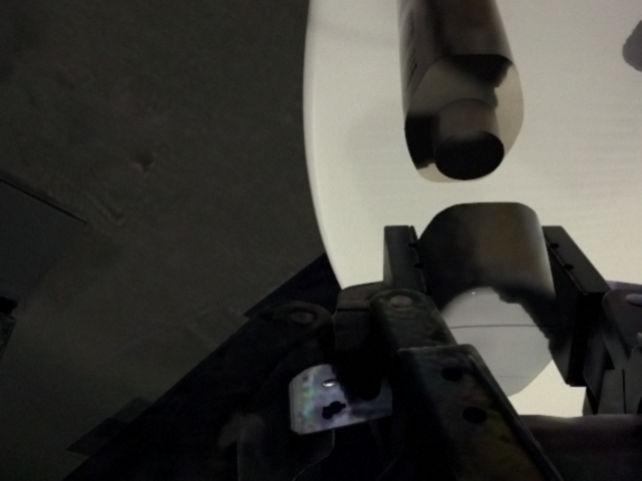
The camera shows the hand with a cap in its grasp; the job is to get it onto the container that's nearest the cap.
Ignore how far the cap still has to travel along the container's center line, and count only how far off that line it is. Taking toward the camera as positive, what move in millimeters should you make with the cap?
4 mm

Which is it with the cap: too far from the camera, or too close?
Too far from the camera, 4 mm.

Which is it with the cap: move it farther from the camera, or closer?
Move it closer to the camera, 4 mm.

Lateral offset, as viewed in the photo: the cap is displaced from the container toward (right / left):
Left
